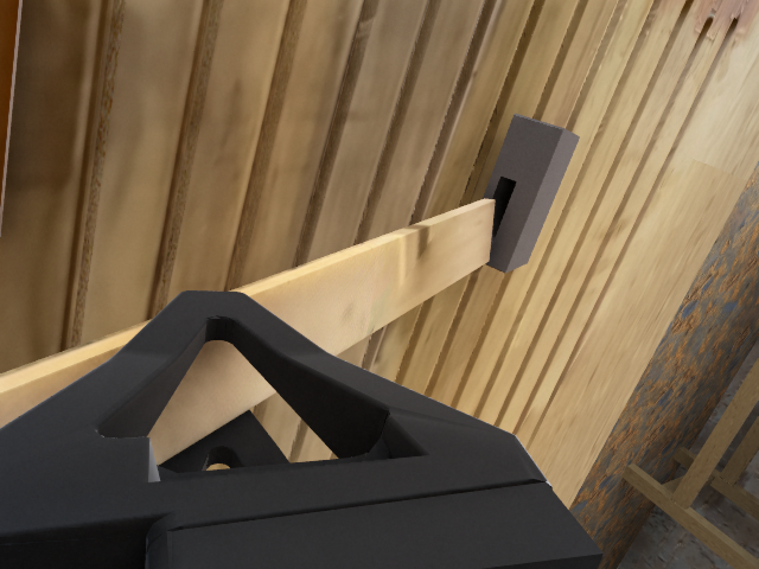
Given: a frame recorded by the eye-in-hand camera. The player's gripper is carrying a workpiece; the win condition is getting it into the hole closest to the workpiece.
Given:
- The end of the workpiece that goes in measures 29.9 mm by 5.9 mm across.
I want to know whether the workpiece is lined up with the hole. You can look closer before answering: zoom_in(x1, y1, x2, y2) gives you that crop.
zoom_in(360, 120, 520, 280)
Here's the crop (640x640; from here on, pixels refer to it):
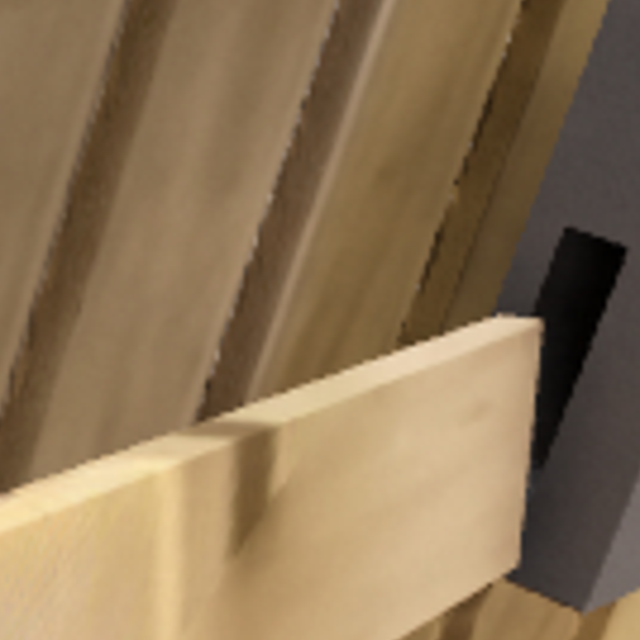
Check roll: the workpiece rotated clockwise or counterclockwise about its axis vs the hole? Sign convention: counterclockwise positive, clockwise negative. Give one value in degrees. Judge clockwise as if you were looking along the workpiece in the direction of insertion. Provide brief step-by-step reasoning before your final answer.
Across its leading end, its midline runs from (498, 562) to (519, 317)
Matched to the hole, that would run from (471, 554) to (548, 324)
So it's rolled about 14° counterclockwise
So: +14
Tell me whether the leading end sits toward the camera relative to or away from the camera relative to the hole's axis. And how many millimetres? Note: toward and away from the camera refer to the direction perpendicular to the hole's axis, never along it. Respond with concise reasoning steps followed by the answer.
Leading end at (508, 442), hole at (547, 365)
Gap along the axis ≈ 3.9 mm
Pushed straight in, it lands at (519, 440)
Its miss has a component of 37.2 px away from the camera
Scale that way ≈ 8.2 px/mm
Offset = 37.2 / 8.2 = 4.5 mm
So: Away, 4.5 mm
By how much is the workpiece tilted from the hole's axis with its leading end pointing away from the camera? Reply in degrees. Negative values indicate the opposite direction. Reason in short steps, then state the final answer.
Leading end at (508, 442)
50 mm back along its center line: (314, 536)
If it were straight, that would be at (349, 472)
The difference has a component of 46.1 px away from the camera
At about 9.35 px/mm, that's 46.1 / 9.35 = 4.9 mm
Its back end leans asin(4.9 / 50) = 6° that way, so its leading end points toward the camera
So: -6
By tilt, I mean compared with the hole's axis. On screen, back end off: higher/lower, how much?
Lower, 7°
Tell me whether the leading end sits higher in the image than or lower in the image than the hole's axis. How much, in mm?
Lower, 8.4 mm
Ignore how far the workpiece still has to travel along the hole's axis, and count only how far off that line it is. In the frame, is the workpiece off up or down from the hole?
down
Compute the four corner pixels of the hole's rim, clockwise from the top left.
(565, 224), (629, 247), (529, 502), (468, 477)
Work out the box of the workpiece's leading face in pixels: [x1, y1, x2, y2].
[476, 314, 543, 566]
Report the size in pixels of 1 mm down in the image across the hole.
8.4
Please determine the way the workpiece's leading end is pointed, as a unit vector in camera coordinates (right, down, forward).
[0.55, -0.27, 0.79]
